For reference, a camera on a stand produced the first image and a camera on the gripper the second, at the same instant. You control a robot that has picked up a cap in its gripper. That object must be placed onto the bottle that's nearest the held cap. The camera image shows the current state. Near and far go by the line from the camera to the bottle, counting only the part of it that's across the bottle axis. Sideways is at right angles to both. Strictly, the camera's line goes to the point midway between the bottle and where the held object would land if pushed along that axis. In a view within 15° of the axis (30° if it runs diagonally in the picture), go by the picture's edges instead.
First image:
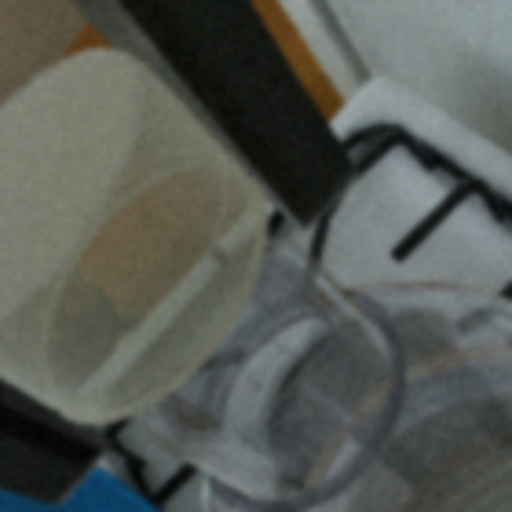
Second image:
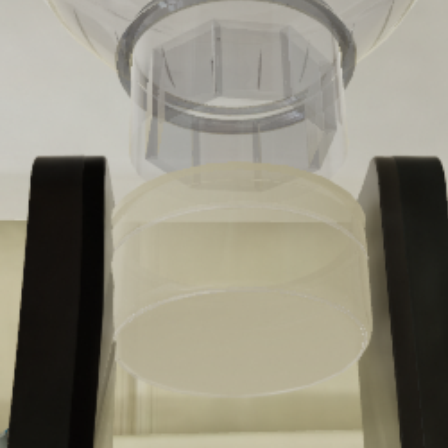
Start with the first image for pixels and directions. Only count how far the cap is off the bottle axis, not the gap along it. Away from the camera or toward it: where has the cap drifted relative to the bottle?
Away from it

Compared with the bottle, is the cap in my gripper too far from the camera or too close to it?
It's too far from the camera.

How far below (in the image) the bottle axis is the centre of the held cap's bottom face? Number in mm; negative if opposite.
1

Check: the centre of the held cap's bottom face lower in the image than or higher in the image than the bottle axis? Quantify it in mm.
lower, 1 mm

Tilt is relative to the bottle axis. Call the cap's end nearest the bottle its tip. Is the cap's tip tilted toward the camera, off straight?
Yes.

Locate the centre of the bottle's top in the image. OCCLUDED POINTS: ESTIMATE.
x=233, y=349

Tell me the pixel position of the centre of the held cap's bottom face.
x=144, y=285

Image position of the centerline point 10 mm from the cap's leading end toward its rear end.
x=52, y=213

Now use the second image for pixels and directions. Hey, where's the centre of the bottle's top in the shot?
x=239, y=144

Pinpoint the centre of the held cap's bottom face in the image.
x=237, y=234

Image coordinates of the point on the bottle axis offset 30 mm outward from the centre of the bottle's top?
x=247, y=402

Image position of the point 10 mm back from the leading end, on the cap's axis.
x=239, y=319

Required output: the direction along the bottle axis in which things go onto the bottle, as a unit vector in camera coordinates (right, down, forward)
[-0.05, -0.85, 0.53]

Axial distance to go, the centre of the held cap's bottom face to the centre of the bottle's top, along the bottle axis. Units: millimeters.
12 mm

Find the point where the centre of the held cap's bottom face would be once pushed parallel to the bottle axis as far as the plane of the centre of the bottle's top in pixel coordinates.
x=234, y=141

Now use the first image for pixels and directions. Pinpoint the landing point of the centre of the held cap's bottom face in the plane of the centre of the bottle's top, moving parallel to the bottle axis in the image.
x=226, y=350

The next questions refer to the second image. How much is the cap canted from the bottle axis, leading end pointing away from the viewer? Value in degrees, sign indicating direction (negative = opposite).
2.6

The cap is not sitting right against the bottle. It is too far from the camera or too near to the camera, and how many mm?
Too near to the camera, by 1 mm.

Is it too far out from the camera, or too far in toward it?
Too far in toward the camera, 1 mm.
